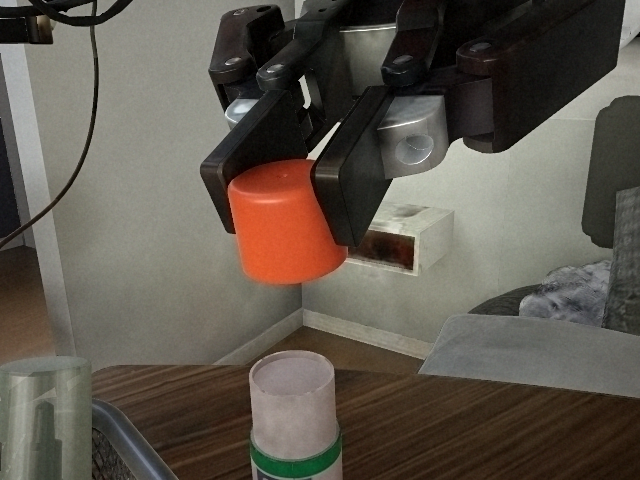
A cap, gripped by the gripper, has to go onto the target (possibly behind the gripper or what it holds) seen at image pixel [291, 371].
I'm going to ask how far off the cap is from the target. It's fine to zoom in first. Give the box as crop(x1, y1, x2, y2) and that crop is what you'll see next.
crop(80, 90, 470, 480)
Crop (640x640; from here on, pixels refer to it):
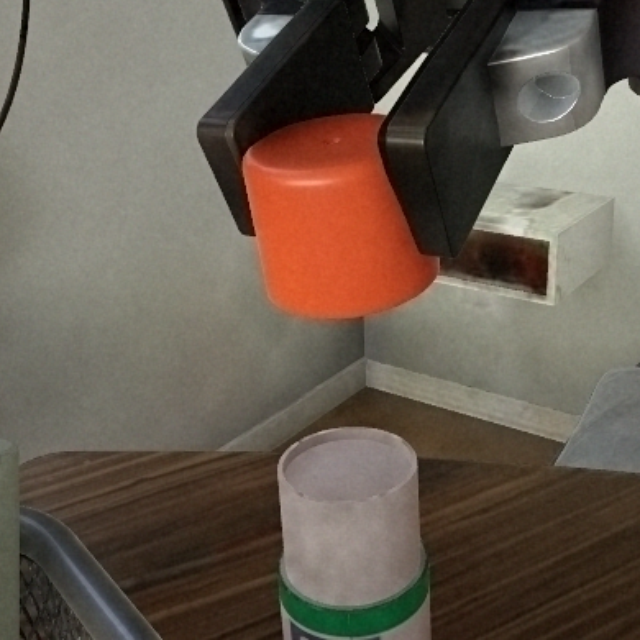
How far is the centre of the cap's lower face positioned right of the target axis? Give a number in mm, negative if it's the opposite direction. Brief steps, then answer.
Bottom at (353, 275), target at (347, 462)
Gap along the axis ≈ 34.3 mm
Pushed straight on, it lands at (364, 472)
Its miss has a component of 15.9 px right
Scale that way ≈ 6.08 px/mm
Offset = 15.9 / 6.08 = 2.6 mm
Answer: +2.6
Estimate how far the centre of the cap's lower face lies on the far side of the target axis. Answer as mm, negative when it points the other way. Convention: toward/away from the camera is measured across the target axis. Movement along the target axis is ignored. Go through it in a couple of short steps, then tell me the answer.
Bottom at (353, 275), target at (347, 462)
Gap along the axis ≈ 34.3 mm
Pushed straight on, it lands at (364, 472)
Its miss has a component of 11.4 px toward the camera
Scale that way ≈ 3.35 px/mm
Offset = 11.4 / 3.35 = 3.4 mm
Answer: -3.4
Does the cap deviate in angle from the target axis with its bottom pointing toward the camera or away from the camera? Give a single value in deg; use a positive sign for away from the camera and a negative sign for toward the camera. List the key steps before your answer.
If it were straight, the cap would be seen about 70° from end-on
It's seen about 63° from end-on
Its upper end leans 70 - 63 = 7° toward the camera, so its bottom points away from the camera
Answer: +7
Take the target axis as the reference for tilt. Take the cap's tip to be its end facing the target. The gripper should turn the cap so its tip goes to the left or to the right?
So the tip goes to the left.
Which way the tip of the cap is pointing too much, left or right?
It points too much to the right.
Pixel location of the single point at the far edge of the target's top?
(346, 426)
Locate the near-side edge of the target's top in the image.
(349, 504)
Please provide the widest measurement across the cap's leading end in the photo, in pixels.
174
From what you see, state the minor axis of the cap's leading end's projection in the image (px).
78
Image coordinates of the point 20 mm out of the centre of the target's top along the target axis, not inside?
(341, 353)
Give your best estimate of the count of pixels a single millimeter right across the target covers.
6.0
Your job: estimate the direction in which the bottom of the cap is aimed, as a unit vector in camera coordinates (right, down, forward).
[0.13, 0.90, 0.43]
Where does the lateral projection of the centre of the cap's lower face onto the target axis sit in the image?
(336, 268)
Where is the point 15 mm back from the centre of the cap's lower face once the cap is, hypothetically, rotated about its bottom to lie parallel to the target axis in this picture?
(348, 178)
